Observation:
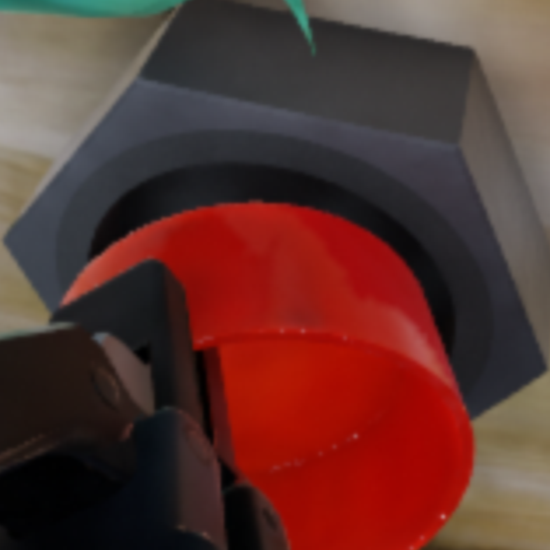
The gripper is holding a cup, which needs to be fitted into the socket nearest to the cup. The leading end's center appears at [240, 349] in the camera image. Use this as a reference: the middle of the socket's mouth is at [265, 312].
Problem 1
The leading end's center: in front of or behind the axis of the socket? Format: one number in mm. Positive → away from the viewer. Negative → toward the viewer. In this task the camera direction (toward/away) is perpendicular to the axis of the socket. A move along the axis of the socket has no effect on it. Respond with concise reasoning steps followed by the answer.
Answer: Leading end at [240, 349], socket at [265, 312]
Gap along the axis ≈ 18.9 mm
Pushed straight in, it lands at [265, 282]
Its miss has a component of 28.7 px toward the viewer
Scale that way ≈ 3.37 px/mm
Offset = 28.7 / 3.37 = 8.5 mm
Answer: -8.5

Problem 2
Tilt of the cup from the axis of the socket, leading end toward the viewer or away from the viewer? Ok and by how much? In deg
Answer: Away, 9°

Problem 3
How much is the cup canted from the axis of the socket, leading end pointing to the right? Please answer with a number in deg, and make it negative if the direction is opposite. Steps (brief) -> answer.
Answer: Leading end at [240, 349]
30 mm back along its center line: [252, 468]
If it were straight, that would be at [192, 472]
The difference has a component of 54.5 px to the right
At about 5.94 px/mm, that's 54.5 / 5.94 = 9.2 mm
Its back end leans asin(9.2 / 30) = 18° that way, so its leading end points to the left
Answer: -18
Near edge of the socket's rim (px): [315, 176]
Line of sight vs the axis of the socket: 47°
